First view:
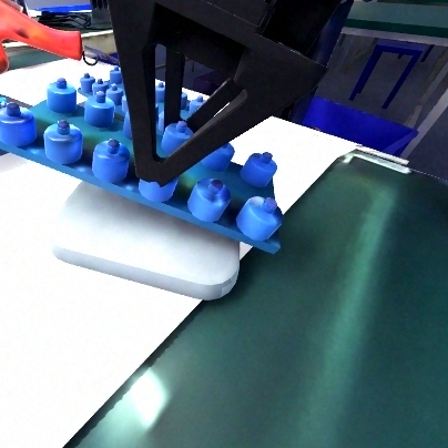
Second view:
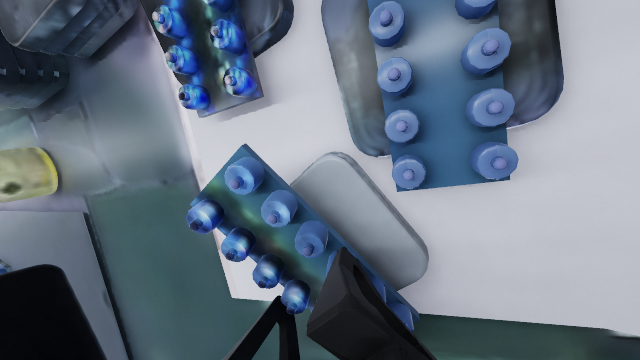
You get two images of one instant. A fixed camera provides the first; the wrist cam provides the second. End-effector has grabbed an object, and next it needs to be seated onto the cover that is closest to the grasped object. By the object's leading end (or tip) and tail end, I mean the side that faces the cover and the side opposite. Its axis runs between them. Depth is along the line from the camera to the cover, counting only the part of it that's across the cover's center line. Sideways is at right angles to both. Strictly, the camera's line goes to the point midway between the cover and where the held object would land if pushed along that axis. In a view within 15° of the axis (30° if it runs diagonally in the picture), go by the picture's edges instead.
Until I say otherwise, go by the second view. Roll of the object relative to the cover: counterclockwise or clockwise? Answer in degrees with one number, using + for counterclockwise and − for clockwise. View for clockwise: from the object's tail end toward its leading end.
-0.7
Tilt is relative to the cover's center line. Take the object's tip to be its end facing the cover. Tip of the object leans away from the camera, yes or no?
No
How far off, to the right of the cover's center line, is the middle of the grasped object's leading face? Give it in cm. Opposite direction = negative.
-0.85
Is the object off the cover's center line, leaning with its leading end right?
no
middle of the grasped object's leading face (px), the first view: x=143, y=165
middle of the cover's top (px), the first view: x=156, y=193
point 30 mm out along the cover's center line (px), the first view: x=156, y=157
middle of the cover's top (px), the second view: x=328, y=247
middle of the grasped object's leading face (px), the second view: x=307, y=256
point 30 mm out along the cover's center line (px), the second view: x=315, y=268
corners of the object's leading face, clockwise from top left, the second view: x=246, y=142, x=418, y=312, x=353, y=340, x=195, y=200
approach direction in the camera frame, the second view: [0.33, -0.23, 0.91]
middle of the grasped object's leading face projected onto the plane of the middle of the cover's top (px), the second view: x=319, y=241
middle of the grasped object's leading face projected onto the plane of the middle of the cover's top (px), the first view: x=144, y=193
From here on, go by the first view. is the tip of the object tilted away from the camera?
yes
